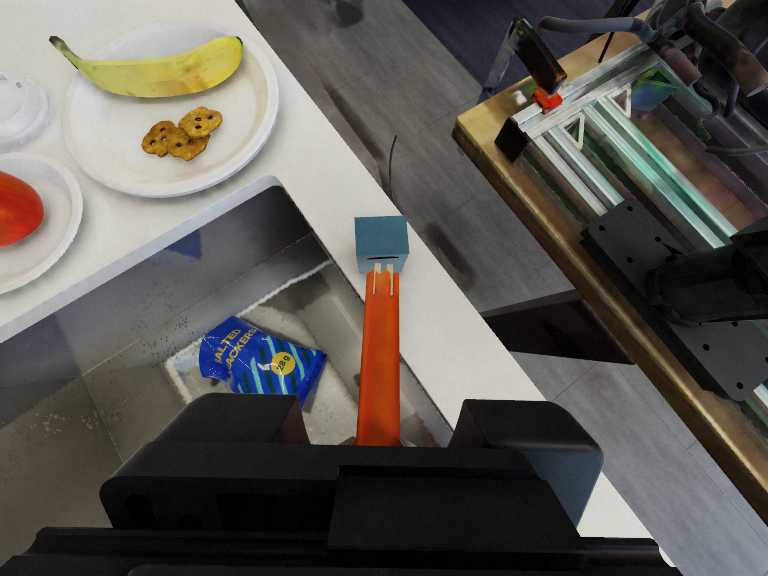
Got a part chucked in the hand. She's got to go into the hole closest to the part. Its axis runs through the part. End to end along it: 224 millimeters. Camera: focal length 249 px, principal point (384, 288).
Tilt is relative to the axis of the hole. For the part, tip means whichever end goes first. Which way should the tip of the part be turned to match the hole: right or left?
Left
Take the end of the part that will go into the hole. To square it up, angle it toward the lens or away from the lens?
Toward the lens
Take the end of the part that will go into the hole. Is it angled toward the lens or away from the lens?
Away from the lens
